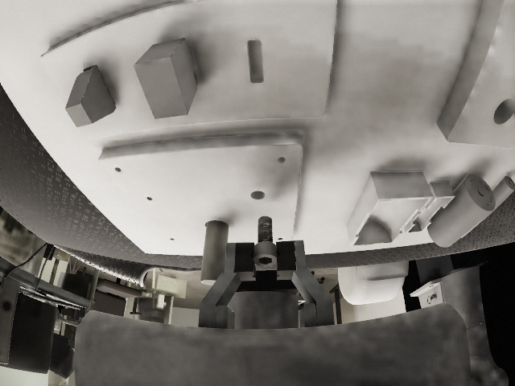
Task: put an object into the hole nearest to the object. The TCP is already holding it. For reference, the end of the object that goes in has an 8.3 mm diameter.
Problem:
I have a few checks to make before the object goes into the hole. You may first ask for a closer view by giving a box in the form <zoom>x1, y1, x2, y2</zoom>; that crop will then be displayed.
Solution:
<zoom>200, 160, 330, 290</zoom>
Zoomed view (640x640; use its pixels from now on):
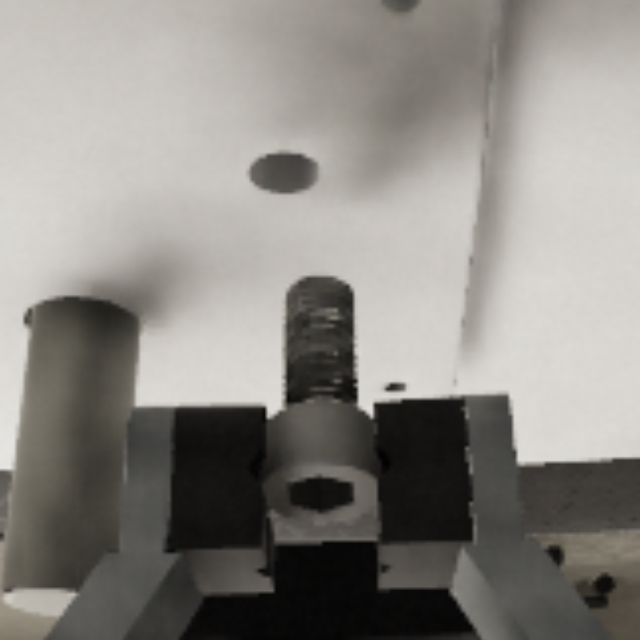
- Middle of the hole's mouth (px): [284, 173]
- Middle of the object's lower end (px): [319, 294]
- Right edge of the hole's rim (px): [321, 173]
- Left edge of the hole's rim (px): [248, 173]
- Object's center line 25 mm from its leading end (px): [321, 469]
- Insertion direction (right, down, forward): [0.01, -0.81, 0.58]
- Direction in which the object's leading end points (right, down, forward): [0.01, -0.67, 0.74]
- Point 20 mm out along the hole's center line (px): [283, 325]
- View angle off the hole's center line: 55°
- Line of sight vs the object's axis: 49°
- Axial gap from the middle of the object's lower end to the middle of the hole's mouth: 10 mm
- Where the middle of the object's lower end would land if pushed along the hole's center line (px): [318, 223]
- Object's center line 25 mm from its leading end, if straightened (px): [320, 490]
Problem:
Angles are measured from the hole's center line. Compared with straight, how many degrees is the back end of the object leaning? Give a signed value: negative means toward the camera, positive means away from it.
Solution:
-12°
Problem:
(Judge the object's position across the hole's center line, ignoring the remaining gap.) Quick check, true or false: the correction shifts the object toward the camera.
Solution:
True
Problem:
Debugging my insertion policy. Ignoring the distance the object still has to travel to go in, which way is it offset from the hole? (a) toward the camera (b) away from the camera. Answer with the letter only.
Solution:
b
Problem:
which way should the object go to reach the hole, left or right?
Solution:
left
